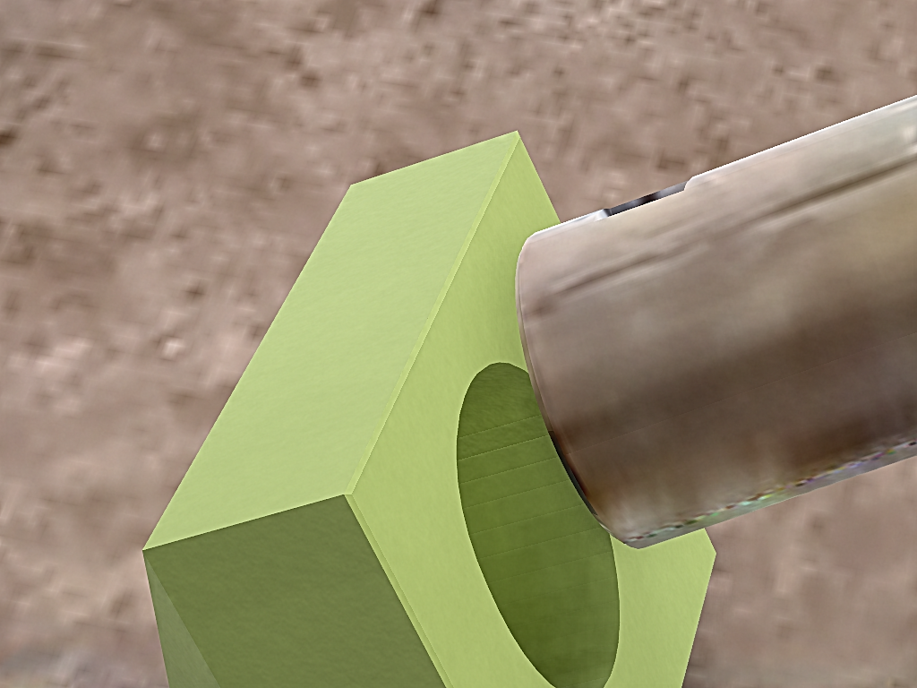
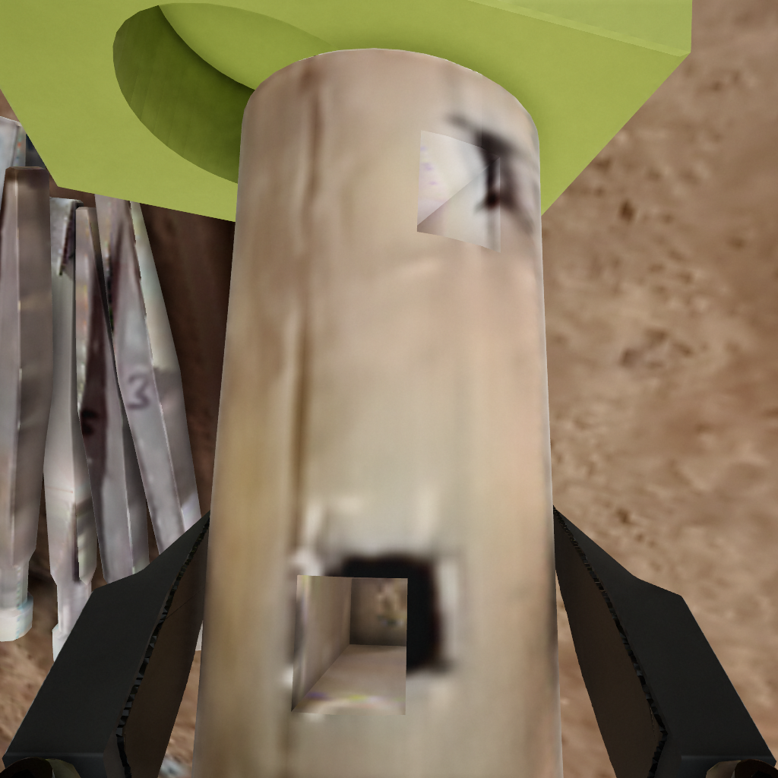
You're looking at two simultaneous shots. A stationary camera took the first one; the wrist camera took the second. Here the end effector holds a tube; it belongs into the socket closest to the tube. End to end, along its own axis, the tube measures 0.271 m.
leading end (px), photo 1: (580, 395)
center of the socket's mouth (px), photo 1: (541, 531)
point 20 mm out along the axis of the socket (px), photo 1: (640, 505)
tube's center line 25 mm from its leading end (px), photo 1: (701, 354)
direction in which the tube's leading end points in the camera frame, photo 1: [-0.90, 0.32, 0.30]
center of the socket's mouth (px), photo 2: (258, 119)
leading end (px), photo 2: (385, 146)
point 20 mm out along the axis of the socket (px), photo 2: (243, 198)
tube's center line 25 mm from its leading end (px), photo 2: (382, 254)
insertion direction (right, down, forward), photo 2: [0.12, -0.97, 0.22]
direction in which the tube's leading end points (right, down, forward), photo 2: [0.02, -0.98, 0.21]
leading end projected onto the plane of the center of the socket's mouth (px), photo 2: (389, 120)
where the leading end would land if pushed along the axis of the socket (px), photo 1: (548, 404)

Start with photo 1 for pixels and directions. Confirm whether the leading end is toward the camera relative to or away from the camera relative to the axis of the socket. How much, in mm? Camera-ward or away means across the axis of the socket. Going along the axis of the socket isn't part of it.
20.5 mm away

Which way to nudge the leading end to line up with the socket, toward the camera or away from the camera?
toward

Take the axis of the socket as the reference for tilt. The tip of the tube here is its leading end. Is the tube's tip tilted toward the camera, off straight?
Yes.

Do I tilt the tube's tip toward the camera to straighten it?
No.

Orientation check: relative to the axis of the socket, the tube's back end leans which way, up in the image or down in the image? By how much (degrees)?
3.0° up

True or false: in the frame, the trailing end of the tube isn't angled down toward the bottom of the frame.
True

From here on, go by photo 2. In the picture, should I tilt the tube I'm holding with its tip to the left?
No

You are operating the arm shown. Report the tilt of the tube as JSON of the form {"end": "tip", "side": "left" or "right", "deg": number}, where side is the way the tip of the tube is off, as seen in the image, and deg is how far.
{"end": "tip", "side": "left", "deg": 6.0}
